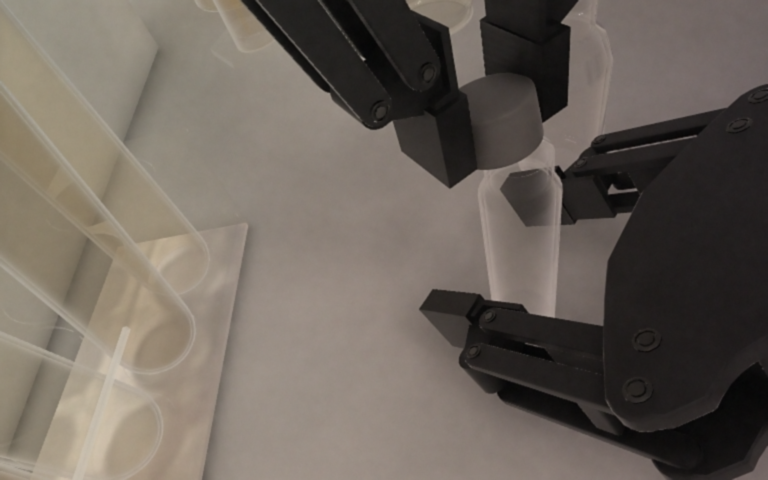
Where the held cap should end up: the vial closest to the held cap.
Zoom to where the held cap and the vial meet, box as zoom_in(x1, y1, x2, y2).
zoom_in(390, 70, 570, 250)
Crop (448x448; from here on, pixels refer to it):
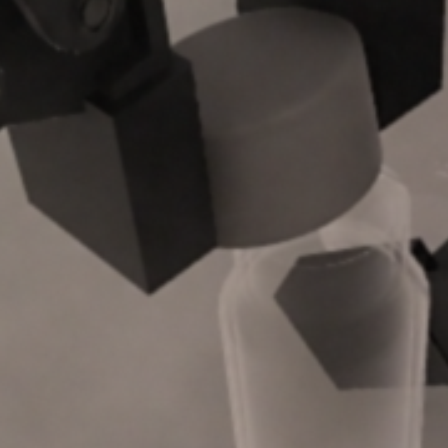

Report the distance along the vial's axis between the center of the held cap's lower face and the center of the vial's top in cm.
0.3 cm

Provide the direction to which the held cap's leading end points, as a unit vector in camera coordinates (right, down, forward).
[0.35, 0.71, 0.61]

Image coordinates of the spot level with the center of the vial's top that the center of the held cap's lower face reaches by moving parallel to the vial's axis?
(272, 206)

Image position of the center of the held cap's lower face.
(270, 183)

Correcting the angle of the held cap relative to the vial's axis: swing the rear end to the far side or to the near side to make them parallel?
near side

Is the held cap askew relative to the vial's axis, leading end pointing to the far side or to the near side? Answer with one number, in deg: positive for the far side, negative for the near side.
-10

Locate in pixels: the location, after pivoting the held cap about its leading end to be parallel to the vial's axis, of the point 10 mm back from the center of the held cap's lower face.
(262, 95)

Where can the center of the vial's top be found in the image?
(317, 199)

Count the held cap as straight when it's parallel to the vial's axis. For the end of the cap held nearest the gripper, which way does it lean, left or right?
left

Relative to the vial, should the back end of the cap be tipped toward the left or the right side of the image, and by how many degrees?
Toward the right side, 8 degrees

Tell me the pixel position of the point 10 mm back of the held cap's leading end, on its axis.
(245, 87)

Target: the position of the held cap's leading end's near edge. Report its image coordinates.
(270, 249)

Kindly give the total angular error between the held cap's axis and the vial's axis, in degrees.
12 degrees
